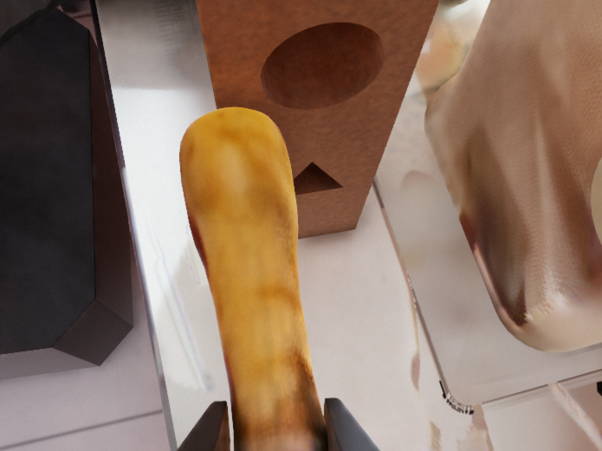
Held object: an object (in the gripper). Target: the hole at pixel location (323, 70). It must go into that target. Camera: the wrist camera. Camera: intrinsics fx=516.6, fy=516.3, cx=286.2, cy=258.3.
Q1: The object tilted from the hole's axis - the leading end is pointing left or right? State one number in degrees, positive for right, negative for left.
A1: 1.0
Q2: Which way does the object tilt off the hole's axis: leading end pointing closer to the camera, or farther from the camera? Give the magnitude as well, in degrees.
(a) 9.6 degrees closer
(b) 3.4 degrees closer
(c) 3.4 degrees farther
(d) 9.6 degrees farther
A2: b
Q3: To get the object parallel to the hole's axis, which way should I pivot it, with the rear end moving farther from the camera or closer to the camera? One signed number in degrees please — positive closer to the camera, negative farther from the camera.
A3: 3.4
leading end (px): (227, 121)
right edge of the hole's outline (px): (385, 56)
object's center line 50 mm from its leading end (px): (261, 327)
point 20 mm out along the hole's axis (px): (341, 142)
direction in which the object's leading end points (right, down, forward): [-0.17, -0.95, 0.26]
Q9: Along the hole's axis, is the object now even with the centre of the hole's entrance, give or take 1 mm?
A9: no
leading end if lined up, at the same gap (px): (329, 96)
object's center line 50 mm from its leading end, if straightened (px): (263, 324)
